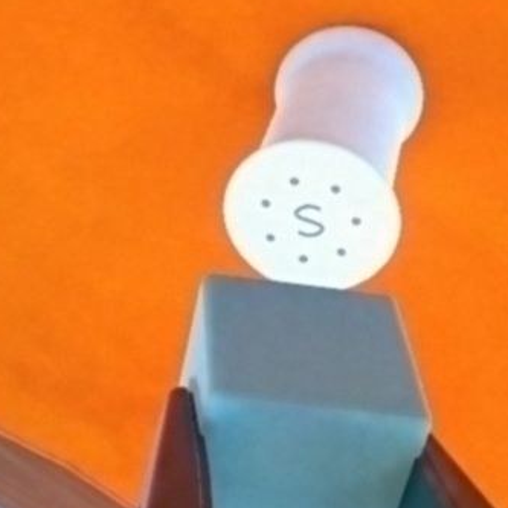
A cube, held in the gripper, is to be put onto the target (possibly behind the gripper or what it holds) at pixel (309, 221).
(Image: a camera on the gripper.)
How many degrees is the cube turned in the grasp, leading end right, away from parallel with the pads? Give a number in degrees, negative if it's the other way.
0
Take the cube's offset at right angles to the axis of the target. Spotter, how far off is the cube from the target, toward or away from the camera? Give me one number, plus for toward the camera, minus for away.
+10 mm
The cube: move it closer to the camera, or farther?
Farther
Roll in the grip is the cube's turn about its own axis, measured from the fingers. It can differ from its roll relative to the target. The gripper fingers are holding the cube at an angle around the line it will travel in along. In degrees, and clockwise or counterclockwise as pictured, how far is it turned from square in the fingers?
2 degrees, clockwise
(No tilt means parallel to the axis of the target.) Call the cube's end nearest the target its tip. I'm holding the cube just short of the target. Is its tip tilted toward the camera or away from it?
Away from the camera.
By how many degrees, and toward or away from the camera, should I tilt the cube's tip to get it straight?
3 degrees, toward the camera.
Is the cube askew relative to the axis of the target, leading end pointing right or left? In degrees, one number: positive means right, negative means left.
-15
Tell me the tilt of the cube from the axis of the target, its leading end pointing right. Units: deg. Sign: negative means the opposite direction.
-15
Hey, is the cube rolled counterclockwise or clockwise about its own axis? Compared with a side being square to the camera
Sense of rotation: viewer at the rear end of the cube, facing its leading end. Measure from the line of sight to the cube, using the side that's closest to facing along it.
Clockwise
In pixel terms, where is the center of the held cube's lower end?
(280, 353)
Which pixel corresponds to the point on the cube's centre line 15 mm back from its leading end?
(293, 437)
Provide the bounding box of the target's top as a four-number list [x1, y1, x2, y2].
[222, 142, 398, 294]
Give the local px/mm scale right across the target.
6.1
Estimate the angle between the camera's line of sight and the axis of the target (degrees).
33
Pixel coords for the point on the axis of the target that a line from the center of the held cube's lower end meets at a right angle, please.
(254, 404)
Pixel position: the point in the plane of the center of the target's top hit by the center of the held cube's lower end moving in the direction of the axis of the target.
(331, 175)
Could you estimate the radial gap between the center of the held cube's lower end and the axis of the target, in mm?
10
